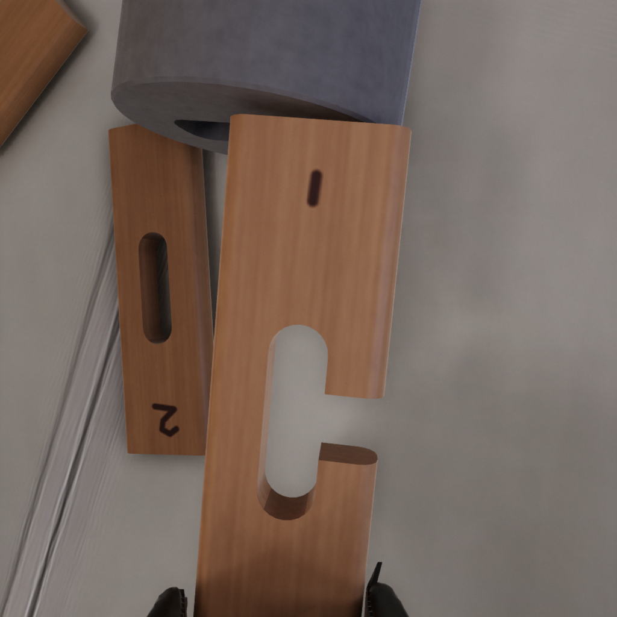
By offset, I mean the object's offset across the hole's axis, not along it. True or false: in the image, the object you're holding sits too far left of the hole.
False
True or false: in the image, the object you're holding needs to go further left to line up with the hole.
True
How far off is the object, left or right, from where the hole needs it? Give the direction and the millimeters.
10.3 mm right
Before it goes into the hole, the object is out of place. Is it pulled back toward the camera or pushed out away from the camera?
Pulled back
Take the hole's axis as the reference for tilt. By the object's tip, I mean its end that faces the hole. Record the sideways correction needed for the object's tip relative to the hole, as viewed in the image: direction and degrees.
Right, 4°
